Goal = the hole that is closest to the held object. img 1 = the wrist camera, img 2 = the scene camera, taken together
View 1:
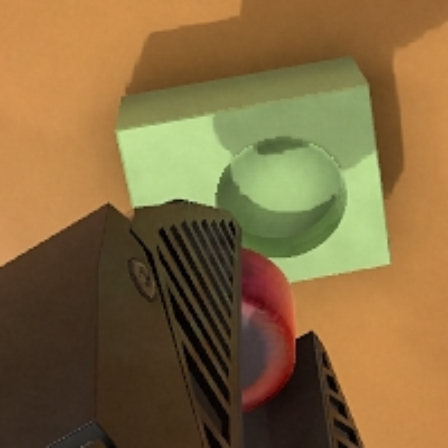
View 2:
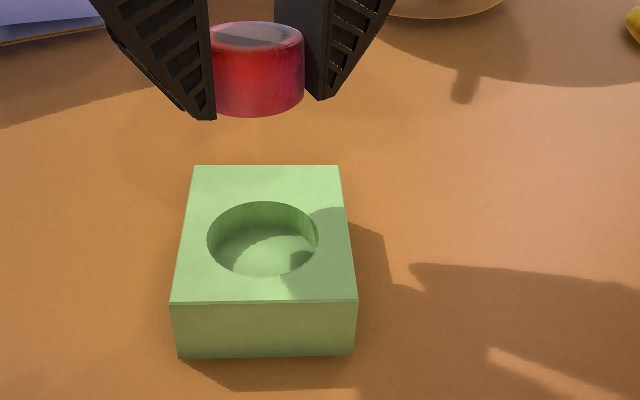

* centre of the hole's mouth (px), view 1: (281, 199)
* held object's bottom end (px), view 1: (226, 301)
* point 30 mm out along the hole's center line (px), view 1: (298, 273)
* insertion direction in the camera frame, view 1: [-0.08, -0.27, 0.96]
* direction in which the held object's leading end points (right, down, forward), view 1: [0.03, -0.32, 0.95]
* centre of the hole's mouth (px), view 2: (263, 236)
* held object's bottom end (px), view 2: (252, 98)
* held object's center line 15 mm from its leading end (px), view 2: (248, 35)
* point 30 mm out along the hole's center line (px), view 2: (260, 135)
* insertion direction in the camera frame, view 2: [-0.04, 0.78, 0.63]
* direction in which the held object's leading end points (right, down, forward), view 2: [-0.01, 0.84, 0.54]
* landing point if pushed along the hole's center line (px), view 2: (255, 201)
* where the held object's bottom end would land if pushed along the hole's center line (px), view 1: (219, 219)

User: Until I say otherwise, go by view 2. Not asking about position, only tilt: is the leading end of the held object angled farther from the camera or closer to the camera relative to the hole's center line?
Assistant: closer

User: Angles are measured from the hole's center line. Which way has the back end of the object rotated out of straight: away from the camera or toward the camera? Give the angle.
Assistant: Away from the camera, 6°

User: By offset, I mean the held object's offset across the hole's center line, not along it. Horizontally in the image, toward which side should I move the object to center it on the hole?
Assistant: The right.

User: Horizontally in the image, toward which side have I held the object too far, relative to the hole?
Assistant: The left.

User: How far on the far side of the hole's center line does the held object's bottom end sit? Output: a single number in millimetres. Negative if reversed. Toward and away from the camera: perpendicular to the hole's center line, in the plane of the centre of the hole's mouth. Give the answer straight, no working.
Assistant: 14

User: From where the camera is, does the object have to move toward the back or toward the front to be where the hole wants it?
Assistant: front

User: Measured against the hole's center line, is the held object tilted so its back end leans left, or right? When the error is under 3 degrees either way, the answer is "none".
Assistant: none

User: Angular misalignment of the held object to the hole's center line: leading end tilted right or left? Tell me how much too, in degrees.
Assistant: right, 1 degree
